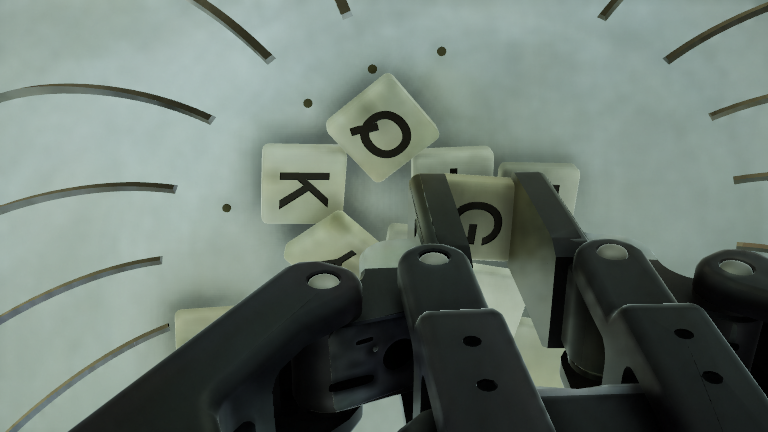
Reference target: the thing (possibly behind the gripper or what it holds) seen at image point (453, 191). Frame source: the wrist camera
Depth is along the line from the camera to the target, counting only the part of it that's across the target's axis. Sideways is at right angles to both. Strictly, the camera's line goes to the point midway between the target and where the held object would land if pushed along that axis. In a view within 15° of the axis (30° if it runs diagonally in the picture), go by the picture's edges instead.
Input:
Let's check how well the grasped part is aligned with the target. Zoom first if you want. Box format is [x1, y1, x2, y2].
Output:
[360, 120, 550, 310]
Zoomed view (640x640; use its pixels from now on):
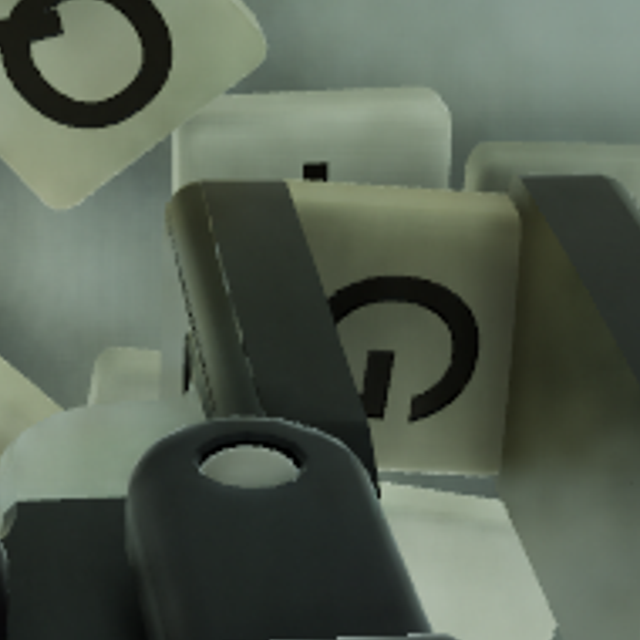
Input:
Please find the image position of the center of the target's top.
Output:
(315, 240)
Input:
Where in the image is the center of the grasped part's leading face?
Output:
(379, 315)
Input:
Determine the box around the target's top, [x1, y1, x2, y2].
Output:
[178, 105, 457, 370]
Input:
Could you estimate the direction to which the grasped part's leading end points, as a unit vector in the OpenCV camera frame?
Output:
[-0.07, -0.44, 0.90]
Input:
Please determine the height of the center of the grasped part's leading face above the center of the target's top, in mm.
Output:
10.5
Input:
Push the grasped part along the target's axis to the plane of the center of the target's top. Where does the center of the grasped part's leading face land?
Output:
(351, 251)
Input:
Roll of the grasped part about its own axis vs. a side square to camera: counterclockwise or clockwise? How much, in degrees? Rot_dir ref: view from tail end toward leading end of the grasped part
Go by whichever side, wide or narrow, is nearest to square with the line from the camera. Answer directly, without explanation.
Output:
28° clockwise
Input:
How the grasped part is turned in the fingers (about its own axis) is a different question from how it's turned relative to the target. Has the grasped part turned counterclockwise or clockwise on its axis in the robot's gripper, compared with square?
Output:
Clockwise
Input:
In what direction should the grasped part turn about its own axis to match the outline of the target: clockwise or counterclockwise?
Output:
Counterclockwise
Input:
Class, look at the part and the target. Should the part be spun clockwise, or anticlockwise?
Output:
anticlockwise
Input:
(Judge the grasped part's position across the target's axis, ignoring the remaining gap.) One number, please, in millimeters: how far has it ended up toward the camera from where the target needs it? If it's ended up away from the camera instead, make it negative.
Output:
-1.8 mm
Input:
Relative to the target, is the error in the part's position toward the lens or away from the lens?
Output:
Away from the lens
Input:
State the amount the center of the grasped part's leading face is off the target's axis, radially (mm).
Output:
2.7
